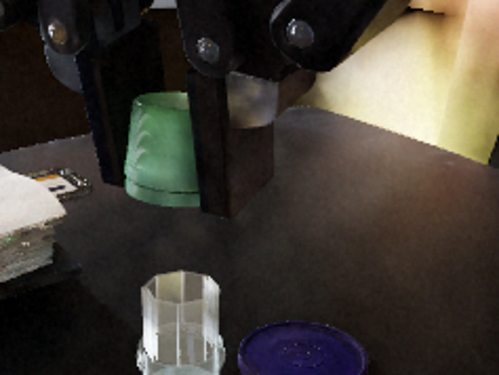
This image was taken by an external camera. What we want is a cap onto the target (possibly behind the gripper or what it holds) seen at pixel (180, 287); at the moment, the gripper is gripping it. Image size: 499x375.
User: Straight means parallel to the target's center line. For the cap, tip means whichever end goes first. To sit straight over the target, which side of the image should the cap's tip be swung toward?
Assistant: Right
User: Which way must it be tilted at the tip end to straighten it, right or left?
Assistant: right
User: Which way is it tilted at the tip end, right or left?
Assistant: left
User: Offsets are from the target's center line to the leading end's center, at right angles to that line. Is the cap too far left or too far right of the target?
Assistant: left
